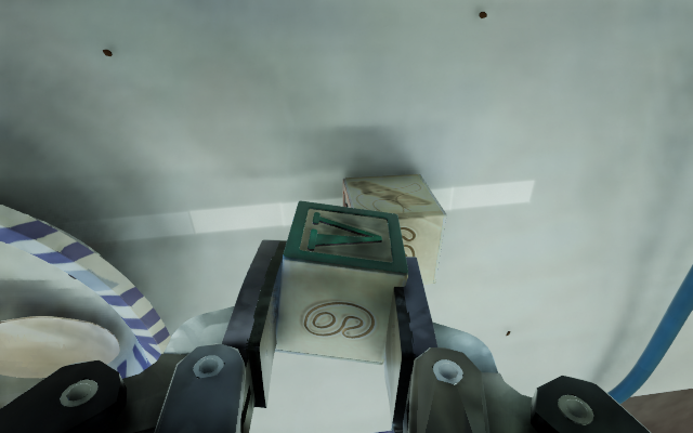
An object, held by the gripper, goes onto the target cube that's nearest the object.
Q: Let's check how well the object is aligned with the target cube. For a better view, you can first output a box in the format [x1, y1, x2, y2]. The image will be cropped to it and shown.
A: [130, 53, 510, 433]
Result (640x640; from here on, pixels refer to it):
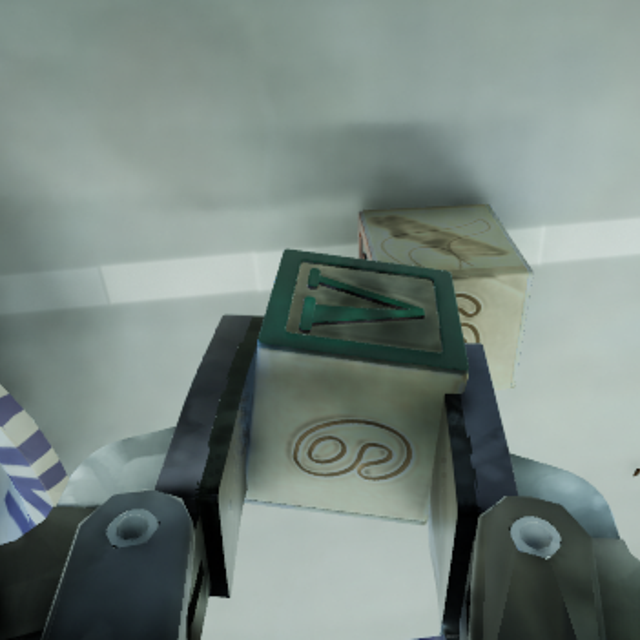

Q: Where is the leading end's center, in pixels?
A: (354, 331)

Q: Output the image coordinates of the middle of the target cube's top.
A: (451, 339)

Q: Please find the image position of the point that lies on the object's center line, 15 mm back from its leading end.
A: (350, 380)

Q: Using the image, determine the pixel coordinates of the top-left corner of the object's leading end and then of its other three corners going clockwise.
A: (284, 244), (451, 270), (417, 408), (267, 386)

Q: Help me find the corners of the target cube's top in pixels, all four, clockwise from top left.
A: (377, 280), (535, 270), (515, 390), (375, 402)

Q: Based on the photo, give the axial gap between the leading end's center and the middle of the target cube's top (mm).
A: 4.9

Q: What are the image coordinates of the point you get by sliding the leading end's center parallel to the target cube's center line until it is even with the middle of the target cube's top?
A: (351, 316)

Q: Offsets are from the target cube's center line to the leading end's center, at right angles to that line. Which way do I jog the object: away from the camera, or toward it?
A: away

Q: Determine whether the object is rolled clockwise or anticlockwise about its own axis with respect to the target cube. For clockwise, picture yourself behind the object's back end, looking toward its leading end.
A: clockwise

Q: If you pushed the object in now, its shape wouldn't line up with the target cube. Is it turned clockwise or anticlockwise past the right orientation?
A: It's turned clockwise past it.

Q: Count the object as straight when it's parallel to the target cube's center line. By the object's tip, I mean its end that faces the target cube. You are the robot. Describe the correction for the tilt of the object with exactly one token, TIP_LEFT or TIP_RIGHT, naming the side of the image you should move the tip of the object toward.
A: TIP_LEFT

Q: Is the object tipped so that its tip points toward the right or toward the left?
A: Its tip points toward the right.

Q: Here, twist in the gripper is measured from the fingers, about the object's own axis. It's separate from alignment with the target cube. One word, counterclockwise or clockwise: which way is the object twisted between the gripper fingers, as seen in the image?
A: clockwise

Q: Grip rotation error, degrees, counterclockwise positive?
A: -7.8°

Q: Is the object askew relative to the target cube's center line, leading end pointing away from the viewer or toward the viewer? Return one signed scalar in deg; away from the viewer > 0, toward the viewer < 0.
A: 7.7

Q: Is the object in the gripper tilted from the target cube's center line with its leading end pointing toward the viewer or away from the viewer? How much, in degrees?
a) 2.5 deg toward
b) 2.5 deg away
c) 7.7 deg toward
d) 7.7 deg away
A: d

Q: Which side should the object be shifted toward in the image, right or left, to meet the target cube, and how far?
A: Right, 17.4 mm

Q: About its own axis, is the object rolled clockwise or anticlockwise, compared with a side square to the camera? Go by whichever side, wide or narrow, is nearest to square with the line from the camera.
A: clockwise
